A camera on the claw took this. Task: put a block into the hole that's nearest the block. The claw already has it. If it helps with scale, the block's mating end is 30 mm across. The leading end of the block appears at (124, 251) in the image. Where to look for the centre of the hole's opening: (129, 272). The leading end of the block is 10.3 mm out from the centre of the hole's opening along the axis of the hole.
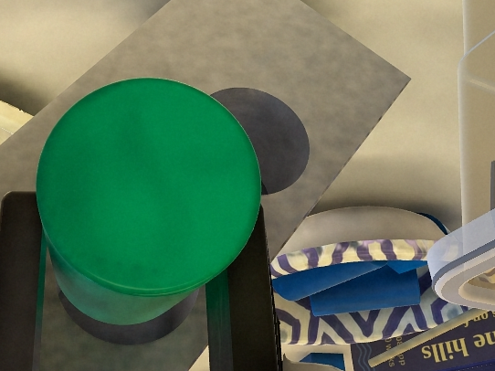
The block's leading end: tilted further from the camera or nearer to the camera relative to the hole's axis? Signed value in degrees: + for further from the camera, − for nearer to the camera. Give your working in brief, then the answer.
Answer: If it were straight, the block would be seen about 24° from end-on
It's seen about 9° from end-on
Its rear end leans 24 - 9 = 15° nearer to the camera, so its leading end points further from the camera
Answer: 15

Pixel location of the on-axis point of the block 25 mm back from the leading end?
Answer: (132, 230)

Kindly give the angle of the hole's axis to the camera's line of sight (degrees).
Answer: 22

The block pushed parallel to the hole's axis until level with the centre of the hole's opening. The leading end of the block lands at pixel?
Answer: (119, 270)
